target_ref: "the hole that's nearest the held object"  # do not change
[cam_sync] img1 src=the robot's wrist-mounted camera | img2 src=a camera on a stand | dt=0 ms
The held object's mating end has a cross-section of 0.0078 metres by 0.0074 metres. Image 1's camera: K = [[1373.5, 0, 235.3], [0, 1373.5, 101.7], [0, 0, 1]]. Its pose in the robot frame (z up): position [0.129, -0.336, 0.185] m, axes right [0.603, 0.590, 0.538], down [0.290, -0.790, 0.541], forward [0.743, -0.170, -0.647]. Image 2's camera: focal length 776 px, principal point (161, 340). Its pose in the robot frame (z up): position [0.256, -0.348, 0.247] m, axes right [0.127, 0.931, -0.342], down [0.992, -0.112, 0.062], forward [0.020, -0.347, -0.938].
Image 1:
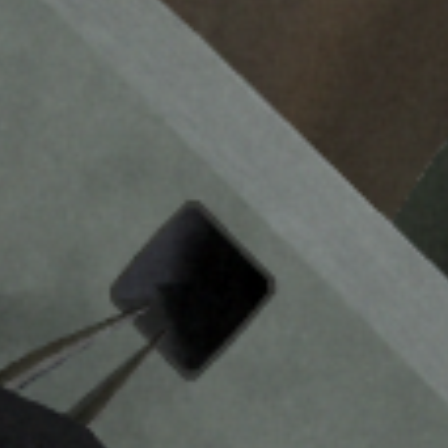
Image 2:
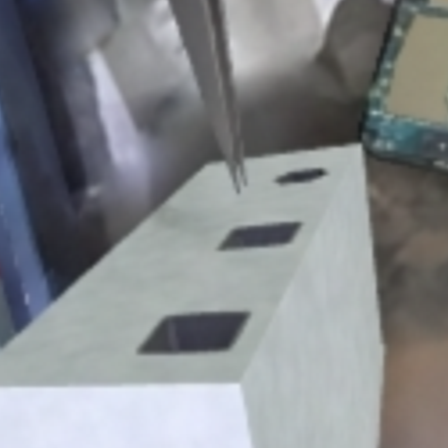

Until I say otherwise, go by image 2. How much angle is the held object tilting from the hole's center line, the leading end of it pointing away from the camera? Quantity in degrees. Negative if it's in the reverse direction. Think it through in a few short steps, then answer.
If it were straight, the held object would be seen about 76° from end-on
It's seen about 66° from end-on
Its back end leans 76 - 66 = 10° closer to the camera, so its leading end points farther from the camera
Answer: +10
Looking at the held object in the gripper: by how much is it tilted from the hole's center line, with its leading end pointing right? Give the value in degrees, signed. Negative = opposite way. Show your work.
Leading end at (242, 190)
30 mm back along its center line: (203, 28)
If it were straight, that would be at (214, 21)
The difference has a component of 11.3 px left
At about 5.92 px/mm, that's 11.3 / 5.92 = 1.9 mm
Its back end leans asin(1.9 / 30) = 4° that way, so its leading end points right
Answer: +4
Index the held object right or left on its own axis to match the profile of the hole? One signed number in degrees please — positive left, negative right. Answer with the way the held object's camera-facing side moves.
-13
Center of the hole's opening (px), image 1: (191, 289)
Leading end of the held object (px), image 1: (158, 317)
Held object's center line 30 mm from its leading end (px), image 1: (62, 388)
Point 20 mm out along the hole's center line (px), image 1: (116, 296)
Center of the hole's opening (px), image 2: (260, 235)
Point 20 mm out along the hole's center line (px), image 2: (244, 132)
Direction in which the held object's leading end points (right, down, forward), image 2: [0.27, 0.80, 0.54]
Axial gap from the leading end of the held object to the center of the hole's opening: 9.8 mm
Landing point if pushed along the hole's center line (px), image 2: (250, 239)
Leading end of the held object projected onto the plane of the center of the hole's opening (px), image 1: (192, 312)
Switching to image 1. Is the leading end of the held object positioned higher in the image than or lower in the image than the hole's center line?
Lower
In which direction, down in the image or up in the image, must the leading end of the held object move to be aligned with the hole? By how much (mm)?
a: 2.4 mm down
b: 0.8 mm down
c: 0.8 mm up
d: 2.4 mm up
d
